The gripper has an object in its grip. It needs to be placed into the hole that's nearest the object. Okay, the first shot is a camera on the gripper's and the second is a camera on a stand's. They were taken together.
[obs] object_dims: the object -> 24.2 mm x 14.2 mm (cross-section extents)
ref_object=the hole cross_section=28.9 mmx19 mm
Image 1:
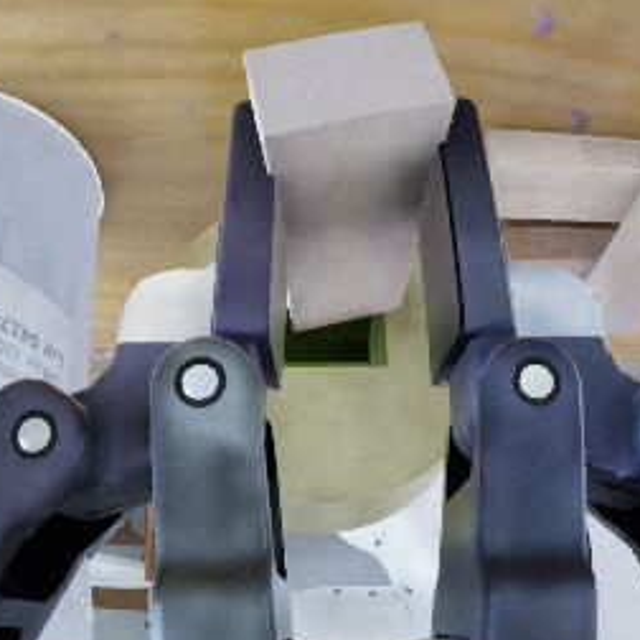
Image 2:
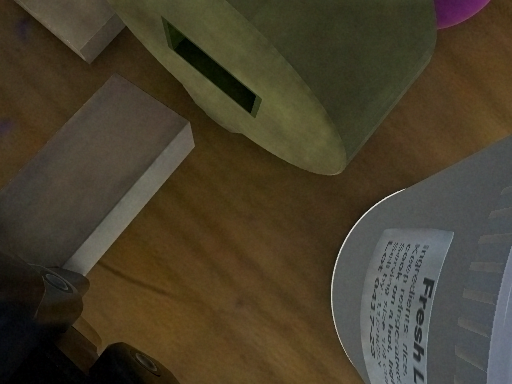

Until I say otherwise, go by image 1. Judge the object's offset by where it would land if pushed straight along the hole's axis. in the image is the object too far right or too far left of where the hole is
too far right
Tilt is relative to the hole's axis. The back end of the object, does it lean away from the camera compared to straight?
No
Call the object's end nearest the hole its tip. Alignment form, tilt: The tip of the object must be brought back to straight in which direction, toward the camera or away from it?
The tip must be brought back 11° toward the camera.
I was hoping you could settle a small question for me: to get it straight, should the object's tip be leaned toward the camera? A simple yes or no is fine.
Yes
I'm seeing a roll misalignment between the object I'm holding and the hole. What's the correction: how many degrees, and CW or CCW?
12° CW
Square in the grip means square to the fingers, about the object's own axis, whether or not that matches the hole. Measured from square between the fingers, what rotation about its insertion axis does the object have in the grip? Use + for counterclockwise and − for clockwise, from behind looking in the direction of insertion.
13°
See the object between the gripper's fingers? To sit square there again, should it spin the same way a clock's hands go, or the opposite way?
It should spin the same way as a clock's hands, by 13°.
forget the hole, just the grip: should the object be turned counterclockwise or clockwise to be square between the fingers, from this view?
clockwise
